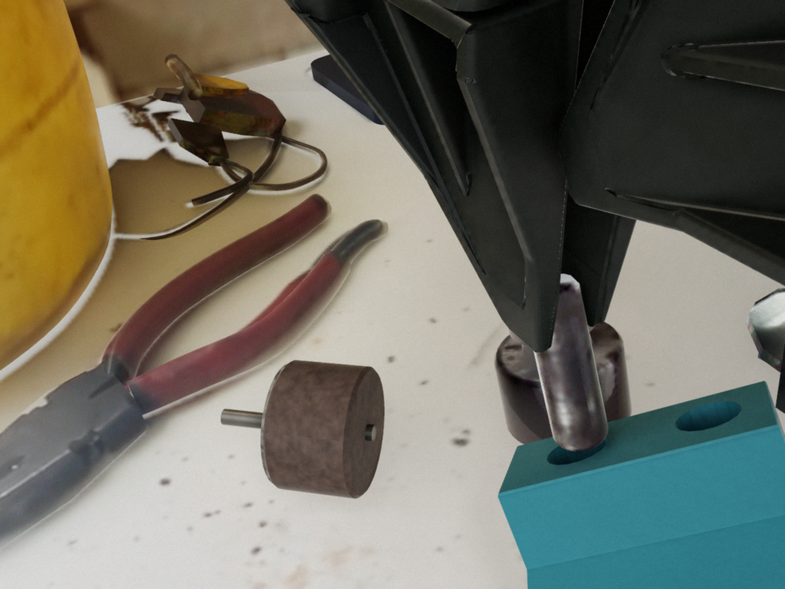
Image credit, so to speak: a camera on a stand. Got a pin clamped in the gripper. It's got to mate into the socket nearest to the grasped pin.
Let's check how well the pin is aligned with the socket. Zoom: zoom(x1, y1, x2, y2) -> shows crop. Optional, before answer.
zoom(460, 280, 690, 510)
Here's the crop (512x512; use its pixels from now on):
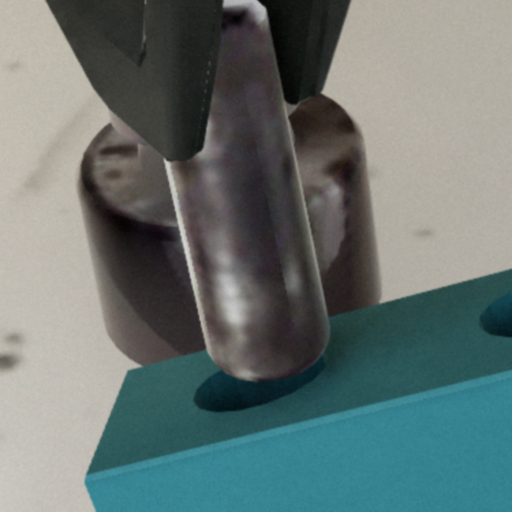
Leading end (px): (271, 352)
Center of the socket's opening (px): (259, 378)
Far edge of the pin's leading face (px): (261, 322)
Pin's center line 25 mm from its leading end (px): (223, 129)
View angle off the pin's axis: 59°
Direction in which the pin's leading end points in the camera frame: [0.25, 0.91, 0.34]
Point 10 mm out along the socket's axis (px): (225, 288)
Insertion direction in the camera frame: [0.37, 0.92, 0.13]
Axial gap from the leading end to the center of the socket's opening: 3 mm
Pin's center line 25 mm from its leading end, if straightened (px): (183, 122)
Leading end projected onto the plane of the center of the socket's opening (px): (280, 376)
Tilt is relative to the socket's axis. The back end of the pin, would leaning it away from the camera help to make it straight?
Yes
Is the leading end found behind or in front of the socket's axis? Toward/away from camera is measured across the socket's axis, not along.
In front
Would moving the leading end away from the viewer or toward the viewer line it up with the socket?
Away
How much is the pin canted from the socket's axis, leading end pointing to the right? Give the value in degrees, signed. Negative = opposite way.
-8
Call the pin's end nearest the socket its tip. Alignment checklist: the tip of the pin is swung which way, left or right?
left
